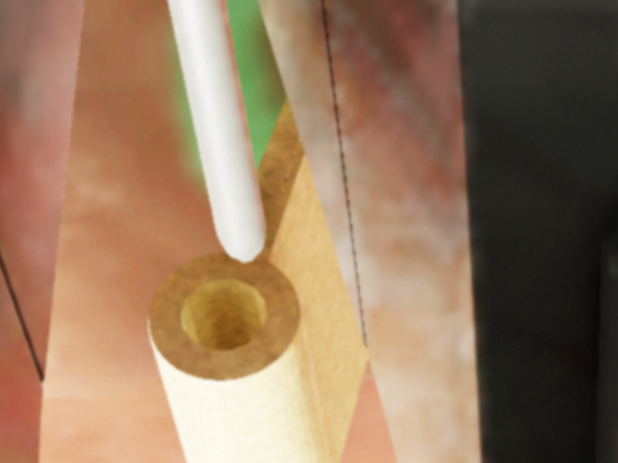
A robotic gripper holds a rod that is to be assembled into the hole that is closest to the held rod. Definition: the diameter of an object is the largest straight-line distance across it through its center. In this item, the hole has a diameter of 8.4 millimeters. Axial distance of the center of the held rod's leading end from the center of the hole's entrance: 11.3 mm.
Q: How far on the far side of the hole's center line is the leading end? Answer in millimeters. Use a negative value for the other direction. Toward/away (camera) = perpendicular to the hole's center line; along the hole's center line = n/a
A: -2.2
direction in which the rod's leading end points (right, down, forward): [0.21, 0.74, 0.64]
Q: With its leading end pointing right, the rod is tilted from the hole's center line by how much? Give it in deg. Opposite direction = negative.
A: -0.9
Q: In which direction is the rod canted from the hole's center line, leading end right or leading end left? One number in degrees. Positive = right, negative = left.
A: -0.9
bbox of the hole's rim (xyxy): [181, 279, 266, 350]
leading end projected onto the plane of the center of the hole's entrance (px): [261, 325]
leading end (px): [246, 255]
